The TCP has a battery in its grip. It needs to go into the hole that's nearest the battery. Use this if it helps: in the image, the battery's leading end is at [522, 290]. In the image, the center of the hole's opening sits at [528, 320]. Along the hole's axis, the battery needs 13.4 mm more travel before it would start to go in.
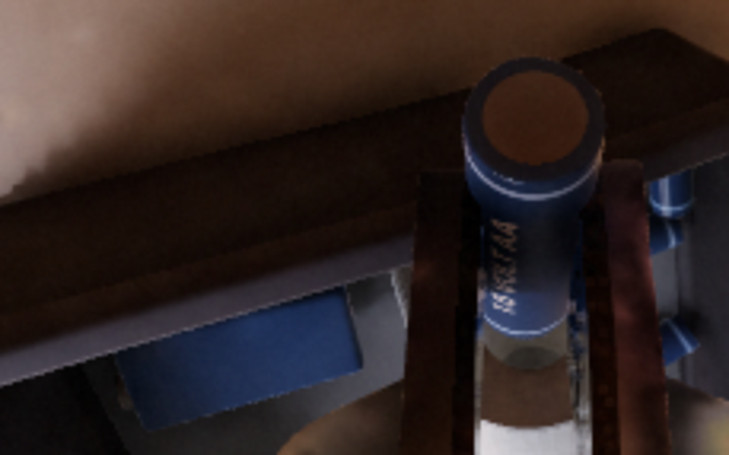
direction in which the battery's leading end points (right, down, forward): [-0.01, 0.59, 0.81]

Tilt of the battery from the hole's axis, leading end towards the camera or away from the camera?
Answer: away
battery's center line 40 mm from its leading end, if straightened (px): [505, 96]

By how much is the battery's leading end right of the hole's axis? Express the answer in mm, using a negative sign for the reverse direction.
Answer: 0
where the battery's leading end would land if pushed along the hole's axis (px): [526, 337]
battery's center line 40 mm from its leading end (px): [527, 151]

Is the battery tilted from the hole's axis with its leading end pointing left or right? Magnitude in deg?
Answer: left, 2.7°

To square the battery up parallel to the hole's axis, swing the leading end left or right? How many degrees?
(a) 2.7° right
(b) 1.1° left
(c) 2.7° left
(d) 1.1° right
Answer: a

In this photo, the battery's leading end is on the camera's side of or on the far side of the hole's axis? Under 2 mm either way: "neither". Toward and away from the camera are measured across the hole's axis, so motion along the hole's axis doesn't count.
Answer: camera's side

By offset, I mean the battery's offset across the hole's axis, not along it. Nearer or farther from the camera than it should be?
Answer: nearer
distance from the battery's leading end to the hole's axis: 3 mm
